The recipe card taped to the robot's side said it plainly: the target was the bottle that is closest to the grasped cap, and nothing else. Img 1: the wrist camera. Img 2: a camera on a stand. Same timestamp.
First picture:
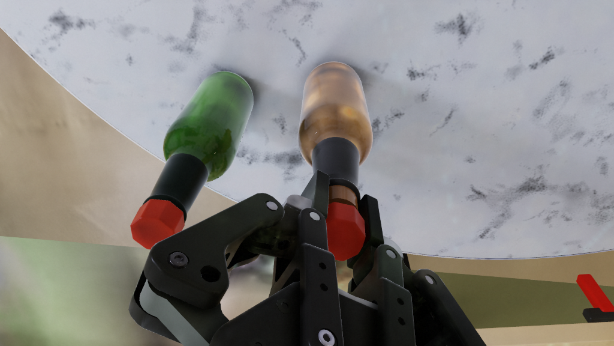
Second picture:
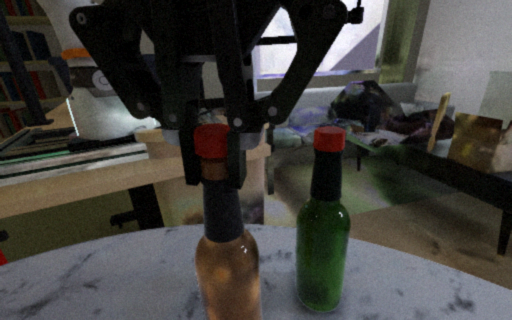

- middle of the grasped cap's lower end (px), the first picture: [338, 223]
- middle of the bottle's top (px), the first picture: [337, 215]
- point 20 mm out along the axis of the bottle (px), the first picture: [338, 243]
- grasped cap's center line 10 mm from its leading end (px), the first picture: [338, 236]
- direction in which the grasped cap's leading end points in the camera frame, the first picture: [0.05, -0.45, 0.89]
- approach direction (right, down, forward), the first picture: [0.04, -0.54, 0.84]
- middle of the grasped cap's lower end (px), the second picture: [214, 149]
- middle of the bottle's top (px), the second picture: [216, 157]
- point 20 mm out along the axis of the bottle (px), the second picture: [212, 126]
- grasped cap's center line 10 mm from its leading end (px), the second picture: [213, 135]
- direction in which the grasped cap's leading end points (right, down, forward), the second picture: [0.00, 0.88, 0.47]
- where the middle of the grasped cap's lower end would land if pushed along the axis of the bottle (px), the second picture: [215, 156]
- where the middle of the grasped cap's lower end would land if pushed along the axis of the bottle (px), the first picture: [338, 217]

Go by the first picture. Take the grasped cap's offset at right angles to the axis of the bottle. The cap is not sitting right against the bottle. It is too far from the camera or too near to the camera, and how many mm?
Too far from the camera, by 2 mm.

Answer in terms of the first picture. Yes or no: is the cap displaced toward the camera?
No

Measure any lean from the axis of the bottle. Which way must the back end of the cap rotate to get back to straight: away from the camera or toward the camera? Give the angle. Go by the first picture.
Away from the camera, 6°

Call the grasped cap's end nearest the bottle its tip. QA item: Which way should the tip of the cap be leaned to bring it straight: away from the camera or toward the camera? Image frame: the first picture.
The tip should be leaned 6° toward the camera.

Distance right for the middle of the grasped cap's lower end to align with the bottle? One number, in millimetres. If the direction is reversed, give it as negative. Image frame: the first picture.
0
